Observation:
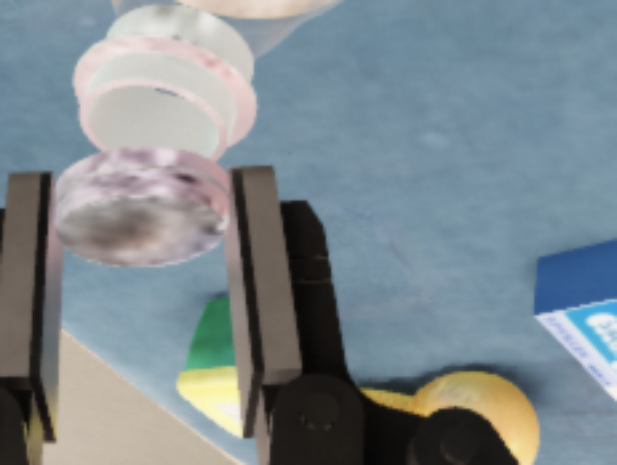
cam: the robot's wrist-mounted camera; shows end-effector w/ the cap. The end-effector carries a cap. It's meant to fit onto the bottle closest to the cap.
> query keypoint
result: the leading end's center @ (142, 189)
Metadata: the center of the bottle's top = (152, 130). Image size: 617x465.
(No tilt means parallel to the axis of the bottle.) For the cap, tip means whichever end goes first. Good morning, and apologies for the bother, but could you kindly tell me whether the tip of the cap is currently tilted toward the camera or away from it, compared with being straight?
Toward
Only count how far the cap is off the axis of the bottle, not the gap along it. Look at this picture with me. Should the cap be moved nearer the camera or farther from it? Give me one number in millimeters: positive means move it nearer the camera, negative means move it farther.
+4 mm
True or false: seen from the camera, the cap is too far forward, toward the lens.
False
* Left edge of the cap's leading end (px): (54, 186)
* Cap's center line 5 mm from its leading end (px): (143, 217)
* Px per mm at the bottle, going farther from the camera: 3.6
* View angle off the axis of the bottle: 54.3°
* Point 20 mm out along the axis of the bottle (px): (124, 233)
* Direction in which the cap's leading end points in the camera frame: [-0.03, -0.89, 0.45]
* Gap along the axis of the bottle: 9 mm
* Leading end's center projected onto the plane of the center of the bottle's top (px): (154, 145)
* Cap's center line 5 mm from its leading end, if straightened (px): (136, 215)
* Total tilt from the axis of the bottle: 15.2°
